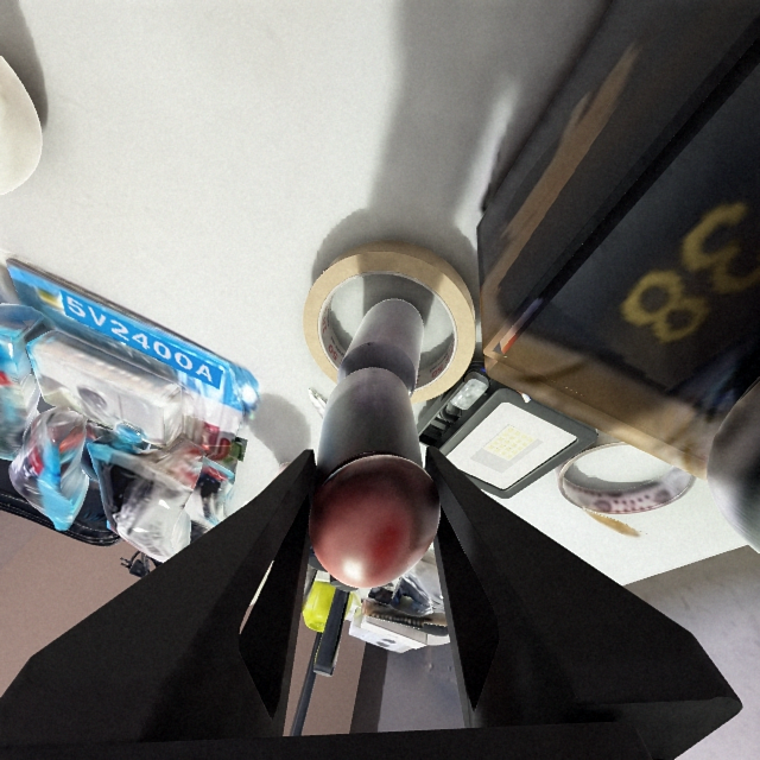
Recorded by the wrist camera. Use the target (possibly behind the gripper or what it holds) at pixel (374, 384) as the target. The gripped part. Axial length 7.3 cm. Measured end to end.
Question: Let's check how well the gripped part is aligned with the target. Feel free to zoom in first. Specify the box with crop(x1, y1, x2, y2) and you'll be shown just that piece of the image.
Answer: crop(70, 230, 490, 650)
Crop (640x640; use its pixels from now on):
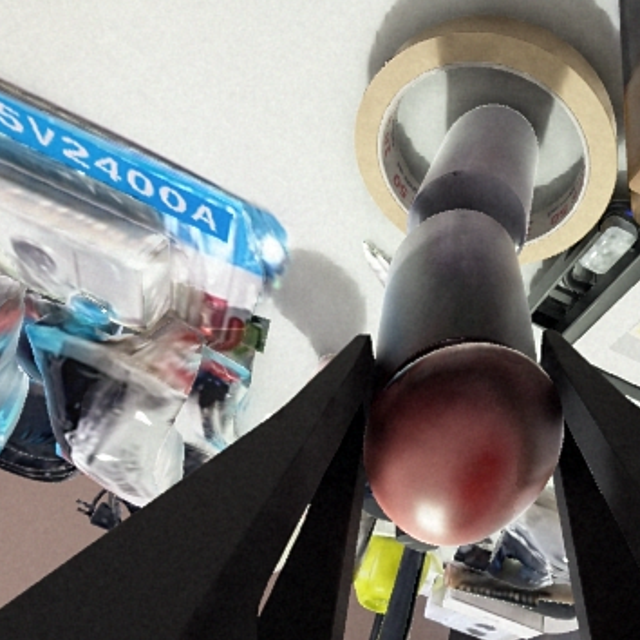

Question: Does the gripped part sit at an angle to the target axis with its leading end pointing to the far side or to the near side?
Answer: far side

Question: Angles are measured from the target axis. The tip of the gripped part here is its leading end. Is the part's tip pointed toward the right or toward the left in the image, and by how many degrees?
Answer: Toward the left, 8.8°

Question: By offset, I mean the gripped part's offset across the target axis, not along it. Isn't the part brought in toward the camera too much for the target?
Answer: No

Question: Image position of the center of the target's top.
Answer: [464, 235]

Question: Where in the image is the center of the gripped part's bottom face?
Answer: [452, 284]

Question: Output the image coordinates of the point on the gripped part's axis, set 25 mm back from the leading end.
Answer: [453, 330]

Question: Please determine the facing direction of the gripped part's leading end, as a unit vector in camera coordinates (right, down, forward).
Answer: [-0.05, -0.37, 0.93]

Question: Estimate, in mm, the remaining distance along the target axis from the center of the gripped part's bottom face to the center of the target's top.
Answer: 17.4 mm

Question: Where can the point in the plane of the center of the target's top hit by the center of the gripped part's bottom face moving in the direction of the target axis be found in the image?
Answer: [463, 247]
